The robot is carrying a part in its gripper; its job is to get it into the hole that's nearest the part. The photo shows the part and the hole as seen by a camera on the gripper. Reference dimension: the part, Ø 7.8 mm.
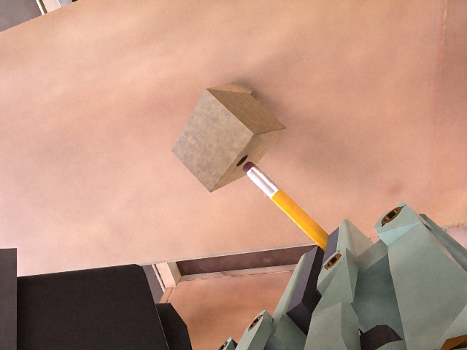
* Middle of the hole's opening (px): (242, 160)
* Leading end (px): (245, 164)
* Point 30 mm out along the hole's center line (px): (283, 201)
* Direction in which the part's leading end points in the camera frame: [-0.69, -0.69, 0.21]
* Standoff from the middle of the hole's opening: 3 mm
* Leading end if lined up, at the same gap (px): (245, 164)
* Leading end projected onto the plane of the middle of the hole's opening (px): (242, 161)
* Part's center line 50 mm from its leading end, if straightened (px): (315, 234)
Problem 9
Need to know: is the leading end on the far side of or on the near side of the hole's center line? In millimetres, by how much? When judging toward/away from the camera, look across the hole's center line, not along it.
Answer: Unclear from this view: probably between 4 mm to the near side and 6 mm to the far side. I'd look again from closer, or from another side.
